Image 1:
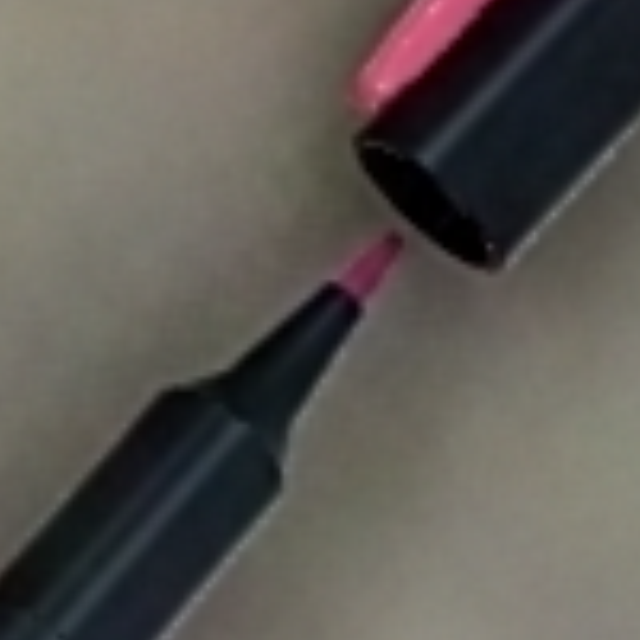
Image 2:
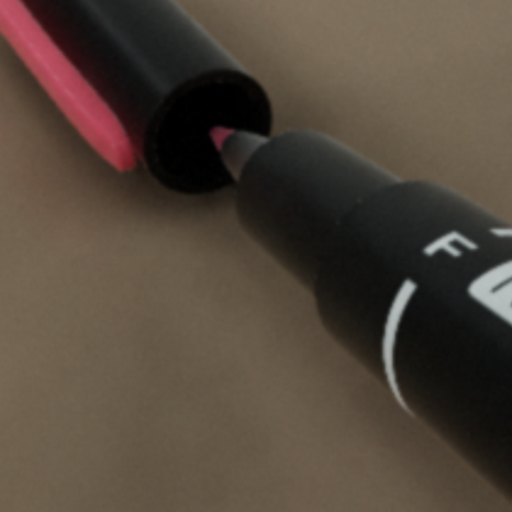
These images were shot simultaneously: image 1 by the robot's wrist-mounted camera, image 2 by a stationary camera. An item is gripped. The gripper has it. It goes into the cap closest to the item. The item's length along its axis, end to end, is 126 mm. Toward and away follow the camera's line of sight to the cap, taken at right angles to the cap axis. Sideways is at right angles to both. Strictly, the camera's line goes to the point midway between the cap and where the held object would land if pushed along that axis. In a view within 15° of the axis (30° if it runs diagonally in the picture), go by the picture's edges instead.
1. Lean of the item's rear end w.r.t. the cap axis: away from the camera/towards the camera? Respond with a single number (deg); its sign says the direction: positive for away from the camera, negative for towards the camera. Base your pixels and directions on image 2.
-14
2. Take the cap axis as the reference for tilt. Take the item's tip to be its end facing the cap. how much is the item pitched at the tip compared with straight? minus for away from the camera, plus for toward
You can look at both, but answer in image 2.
-14°
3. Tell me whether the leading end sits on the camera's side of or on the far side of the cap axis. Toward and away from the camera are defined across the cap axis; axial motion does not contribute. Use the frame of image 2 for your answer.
Camera's side
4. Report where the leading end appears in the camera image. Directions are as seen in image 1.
[399, 234]
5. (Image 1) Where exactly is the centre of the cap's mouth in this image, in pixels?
[425, 205]
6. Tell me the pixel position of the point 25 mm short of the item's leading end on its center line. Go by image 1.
[108, 573]
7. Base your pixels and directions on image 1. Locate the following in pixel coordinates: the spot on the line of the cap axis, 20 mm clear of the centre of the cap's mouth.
[166, 480]
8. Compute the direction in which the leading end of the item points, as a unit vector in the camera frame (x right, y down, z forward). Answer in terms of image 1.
[0.63, -0.69, 0.35]
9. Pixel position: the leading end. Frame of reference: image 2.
[214, 131]
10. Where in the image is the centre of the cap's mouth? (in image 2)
[210, 134]
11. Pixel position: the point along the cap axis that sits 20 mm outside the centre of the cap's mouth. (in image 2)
[335, 276]
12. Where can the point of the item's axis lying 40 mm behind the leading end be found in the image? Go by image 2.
[484, 334]
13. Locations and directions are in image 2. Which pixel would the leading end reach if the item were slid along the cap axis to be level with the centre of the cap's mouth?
[200, 115]
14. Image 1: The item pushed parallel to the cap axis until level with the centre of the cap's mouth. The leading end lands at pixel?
[432, 199]
